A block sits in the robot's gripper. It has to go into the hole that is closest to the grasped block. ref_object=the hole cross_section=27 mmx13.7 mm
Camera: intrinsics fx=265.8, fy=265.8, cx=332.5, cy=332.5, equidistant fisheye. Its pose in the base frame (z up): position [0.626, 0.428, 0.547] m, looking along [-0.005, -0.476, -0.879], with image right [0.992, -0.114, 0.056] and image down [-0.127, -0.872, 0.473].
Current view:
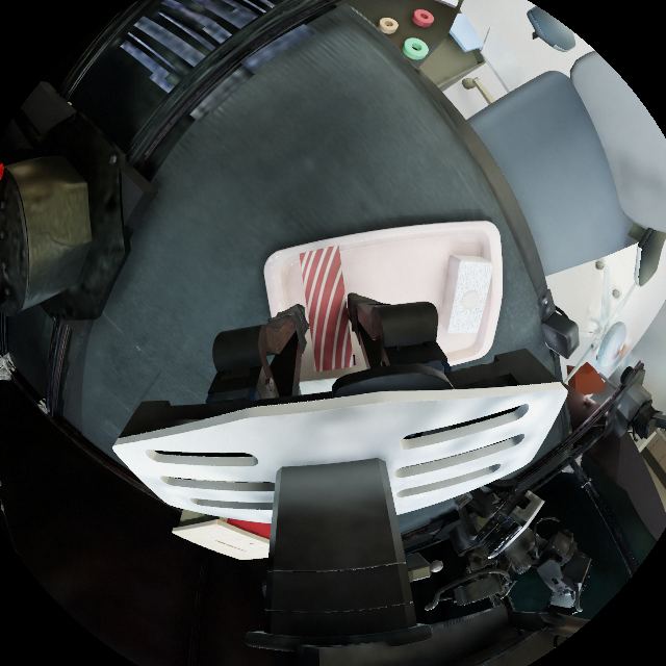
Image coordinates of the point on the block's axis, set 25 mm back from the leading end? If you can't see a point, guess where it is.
(329, 330)
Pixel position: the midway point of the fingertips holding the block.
(327, 308)
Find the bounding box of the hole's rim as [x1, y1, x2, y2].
[318, 354, 356, 369]
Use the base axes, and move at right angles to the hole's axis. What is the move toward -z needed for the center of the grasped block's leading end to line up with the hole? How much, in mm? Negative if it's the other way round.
14.3
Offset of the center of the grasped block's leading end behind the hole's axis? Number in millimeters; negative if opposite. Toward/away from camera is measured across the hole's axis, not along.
-14.3
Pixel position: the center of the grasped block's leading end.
(335, 366)
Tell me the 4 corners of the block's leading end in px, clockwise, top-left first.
(317, 366), (352, 361), (354, 366), (316, 372)
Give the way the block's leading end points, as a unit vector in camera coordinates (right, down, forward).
[0.14, 0.97, 0.20]
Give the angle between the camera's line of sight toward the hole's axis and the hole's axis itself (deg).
55
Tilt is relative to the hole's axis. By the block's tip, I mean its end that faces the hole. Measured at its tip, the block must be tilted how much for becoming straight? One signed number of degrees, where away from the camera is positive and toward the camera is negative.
+17°
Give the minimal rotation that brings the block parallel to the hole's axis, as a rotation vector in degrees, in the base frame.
[17, 0, -1]
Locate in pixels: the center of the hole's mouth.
(337, 361)
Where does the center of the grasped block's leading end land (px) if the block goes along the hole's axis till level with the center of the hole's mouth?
(336, 374)
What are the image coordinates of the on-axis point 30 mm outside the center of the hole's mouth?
(332, 324)
